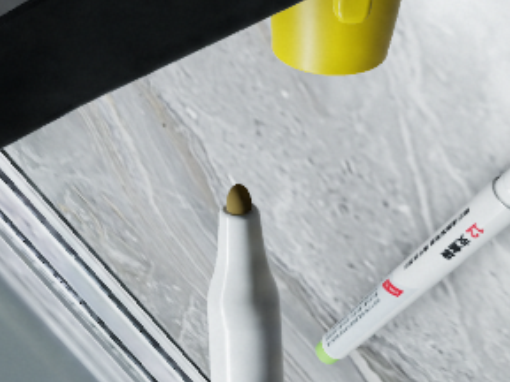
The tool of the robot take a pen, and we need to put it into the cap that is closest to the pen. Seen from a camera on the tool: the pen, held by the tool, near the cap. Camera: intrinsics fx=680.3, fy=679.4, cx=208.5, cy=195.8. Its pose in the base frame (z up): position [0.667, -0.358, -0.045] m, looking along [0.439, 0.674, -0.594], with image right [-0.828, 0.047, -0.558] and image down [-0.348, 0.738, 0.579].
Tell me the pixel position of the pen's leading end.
x=238, y=184
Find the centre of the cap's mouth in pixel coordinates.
x=329, y=48
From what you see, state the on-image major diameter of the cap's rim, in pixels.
102 px
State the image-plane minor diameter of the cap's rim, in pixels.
46 px
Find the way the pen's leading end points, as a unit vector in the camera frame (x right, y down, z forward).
[-0.06, -0.90, -0.43]
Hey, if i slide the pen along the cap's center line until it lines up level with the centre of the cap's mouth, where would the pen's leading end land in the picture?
x=240, y=77
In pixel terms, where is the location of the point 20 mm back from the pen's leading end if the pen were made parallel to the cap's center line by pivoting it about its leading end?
x=235, y=317
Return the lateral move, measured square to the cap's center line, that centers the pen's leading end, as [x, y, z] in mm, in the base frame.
[-4.0, 0.7, -9.4]
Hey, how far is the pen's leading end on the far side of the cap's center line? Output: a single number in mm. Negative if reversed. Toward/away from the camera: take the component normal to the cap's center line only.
-6.5
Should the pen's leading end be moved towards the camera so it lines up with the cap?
No
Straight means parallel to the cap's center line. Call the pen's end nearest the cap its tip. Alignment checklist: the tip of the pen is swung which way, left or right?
left
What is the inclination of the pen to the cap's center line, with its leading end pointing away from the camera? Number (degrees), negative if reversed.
13.3
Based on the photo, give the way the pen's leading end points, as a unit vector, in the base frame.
[0.18, -0.96, -0.23]
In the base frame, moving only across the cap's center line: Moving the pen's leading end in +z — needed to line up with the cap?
No
